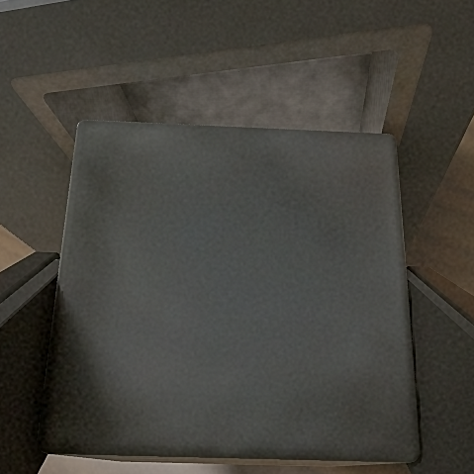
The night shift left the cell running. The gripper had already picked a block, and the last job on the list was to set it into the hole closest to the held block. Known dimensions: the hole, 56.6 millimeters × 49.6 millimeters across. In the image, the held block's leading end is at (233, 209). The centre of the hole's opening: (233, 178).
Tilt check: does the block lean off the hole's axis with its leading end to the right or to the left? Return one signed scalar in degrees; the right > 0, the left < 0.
-1
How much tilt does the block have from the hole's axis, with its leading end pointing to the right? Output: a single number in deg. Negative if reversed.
-1
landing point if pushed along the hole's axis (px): (234, 198)
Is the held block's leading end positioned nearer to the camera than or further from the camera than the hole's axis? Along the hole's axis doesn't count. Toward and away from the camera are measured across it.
further
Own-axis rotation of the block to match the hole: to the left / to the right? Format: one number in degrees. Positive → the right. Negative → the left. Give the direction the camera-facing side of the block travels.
-12
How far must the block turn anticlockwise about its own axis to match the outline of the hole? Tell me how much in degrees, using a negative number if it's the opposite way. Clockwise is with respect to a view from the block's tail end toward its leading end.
+12
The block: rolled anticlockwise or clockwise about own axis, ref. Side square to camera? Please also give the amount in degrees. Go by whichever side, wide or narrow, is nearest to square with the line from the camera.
clockwise, 1°
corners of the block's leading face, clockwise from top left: (75, 114), (398, 129), (326, 265), (133, 258)
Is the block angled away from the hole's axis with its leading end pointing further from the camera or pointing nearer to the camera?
further
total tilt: 3°
